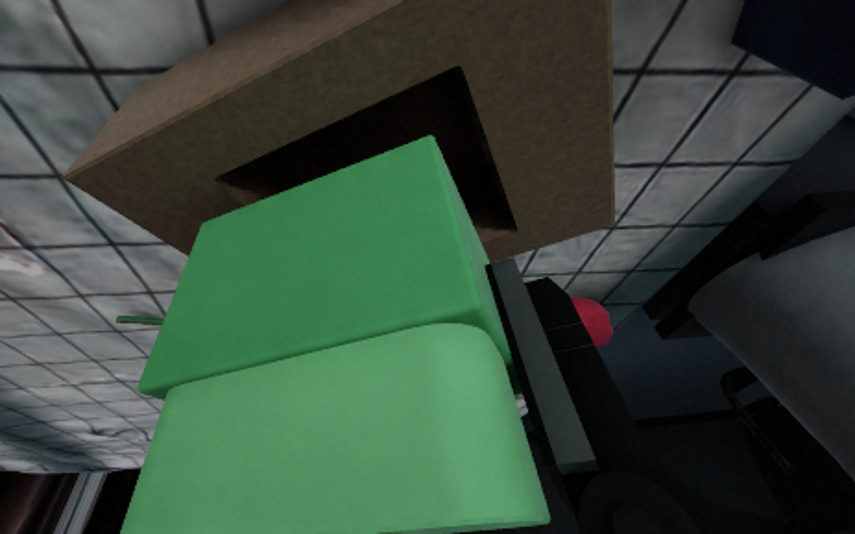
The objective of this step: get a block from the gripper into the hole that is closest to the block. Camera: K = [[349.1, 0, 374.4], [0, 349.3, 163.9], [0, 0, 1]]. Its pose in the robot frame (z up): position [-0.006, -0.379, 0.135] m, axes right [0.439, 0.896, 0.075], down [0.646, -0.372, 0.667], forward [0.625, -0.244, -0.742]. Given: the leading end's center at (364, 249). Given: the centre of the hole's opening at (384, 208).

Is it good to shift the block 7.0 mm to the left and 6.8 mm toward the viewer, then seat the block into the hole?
Not yet. That move goes the wrong way. Shift the block 7.0 mm to the right and 6.8 mm toward the viewer. Then push it straight in.
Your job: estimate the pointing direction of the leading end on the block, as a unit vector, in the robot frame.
[0.01, 0.02, -1.00]
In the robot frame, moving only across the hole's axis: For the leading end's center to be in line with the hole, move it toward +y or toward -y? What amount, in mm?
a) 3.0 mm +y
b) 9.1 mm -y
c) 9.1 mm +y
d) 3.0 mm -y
c
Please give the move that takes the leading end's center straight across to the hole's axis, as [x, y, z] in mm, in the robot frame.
[-3.6, 9.1, 0.0]
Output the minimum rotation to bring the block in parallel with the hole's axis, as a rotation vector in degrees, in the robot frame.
[-1, 0, 0]
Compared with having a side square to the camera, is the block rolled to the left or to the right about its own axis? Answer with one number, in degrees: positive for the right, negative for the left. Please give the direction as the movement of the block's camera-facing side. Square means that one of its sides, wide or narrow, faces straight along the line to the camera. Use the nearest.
-25
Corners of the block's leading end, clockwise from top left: (200, 222), (432, 132), (493, 271), (325, 317)
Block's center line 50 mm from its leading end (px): (372, 483)
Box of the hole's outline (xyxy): [212, 63, 518, 288]
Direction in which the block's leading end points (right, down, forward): [-0.05, -0.67, 0.74]
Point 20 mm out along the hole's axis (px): (392, 268)
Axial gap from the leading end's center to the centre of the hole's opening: 9.0 mm
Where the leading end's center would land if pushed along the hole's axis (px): (362, 224)
